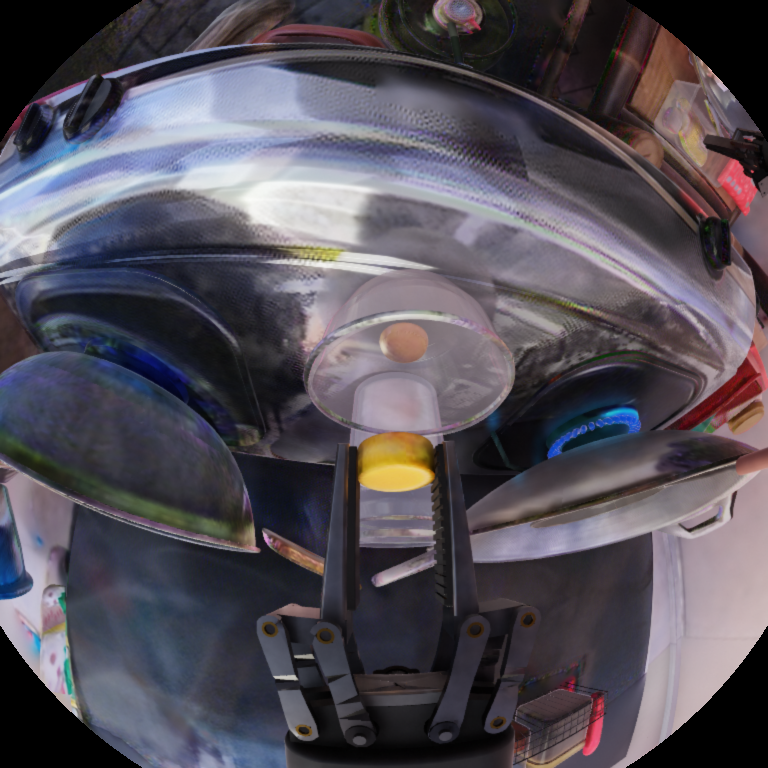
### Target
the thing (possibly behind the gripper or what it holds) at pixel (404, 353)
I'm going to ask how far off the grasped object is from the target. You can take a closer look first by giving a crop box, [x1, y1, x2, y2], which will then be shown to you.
[300, 300, 520, 520]
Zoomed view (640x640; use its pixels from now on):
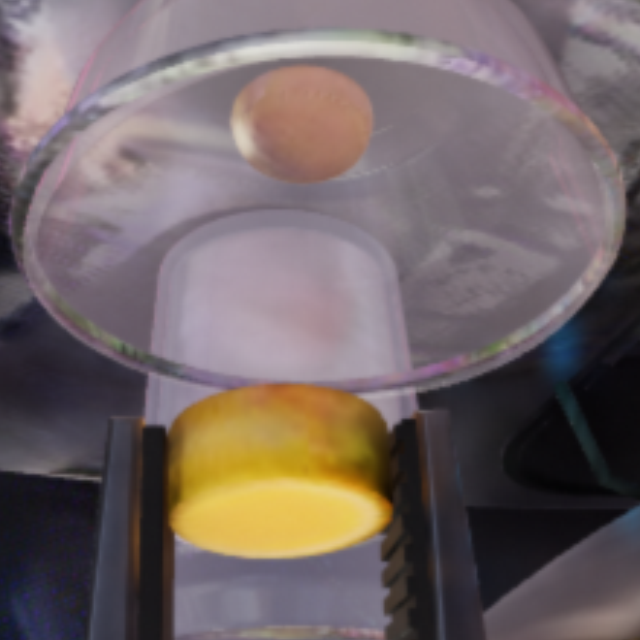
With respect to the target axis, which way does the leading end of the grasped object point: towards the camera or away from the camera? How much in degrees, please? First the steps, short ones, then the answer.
If it were straight, the grasped object would be seen about 68° from end-on
It's seen about 63° from end-on
Its back end leans 68 - 63 = 5° towards the camera, so its leading end points away from the camera
Final answer: Away, 5°
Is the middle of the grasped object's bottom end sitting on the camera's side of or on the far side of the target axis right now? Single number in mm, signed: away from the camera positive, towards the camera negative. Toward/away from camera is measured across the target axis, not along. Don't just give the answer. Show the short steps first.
Leading end at [277, 434], target at [305, 154]
Gap along the axis ≈ 46.4 mm
Pushed straight on, it lands at [276, 181]
Its miss has a component of 26.1 px away from the camera
Scale that way ≈ 3.7 px/mm
Offset = 26.1 / 3.7 = 7.1 mm
Final answer: +7.1
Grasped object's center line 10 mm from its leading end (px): [278, 496]
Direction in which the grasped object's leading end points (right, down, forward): [0.01, -0.77, 0.63]
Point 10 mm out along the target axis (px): [306, 203]
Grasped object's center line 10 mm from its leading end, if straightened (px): [277, 498]
